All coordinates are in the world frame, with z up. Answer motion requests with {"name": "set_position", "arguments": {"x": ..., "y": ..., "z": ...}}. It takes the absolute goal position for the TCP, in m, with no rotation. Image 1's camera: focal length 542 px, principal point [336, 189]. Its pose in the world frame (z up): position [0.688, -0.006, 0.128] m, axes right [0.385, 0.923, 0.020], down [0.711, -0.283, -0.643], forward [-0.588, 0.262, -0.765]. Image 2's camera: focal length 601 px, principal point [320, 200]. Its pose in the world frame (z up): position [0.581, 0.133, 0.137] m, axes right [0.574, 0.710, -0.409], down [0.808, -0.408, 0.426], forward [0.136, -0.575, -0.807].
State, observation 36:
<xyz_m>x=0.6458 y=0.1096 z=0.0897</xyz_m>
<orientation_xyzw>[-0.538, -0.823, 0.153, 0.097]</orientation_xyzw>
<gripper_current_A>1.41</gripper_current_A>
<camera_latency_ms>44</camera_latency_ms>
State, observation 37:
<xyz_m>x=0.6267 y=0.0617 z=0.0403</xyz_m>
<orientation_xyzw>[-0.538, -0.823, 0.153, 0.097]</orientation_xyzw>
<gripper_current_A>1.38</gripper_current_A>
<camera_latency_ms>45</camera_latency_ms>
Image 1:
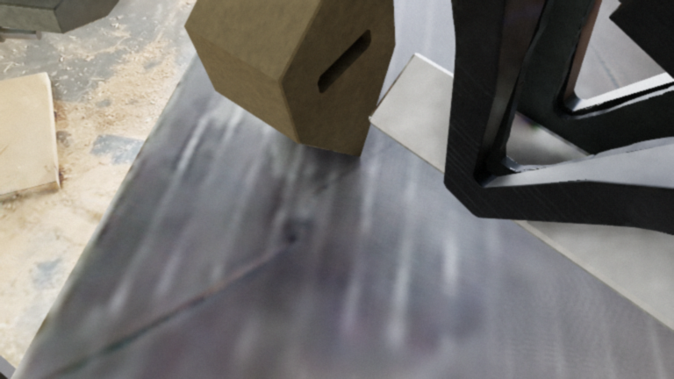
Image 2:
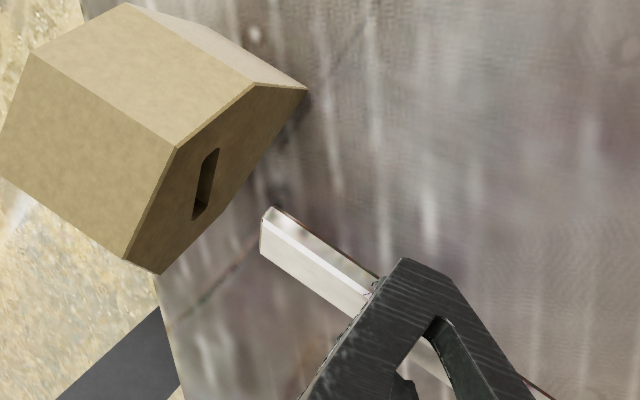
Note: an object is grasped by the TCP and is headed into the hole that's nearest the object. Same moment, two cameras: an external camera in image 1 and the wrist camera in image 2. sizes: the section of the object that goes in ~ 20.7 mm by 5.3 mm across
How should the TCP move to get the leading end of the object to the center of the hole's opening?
{"name": "set_position", "arguments": {"x": 0.6129, "y": 0.0552, "z": 0.0401}}
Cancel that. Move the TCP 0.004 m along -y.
{"name": "set_position", "arguments": {"x": 0.6267, "y": 0.0577, "z": 0.0403}}
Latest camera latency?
45 ms
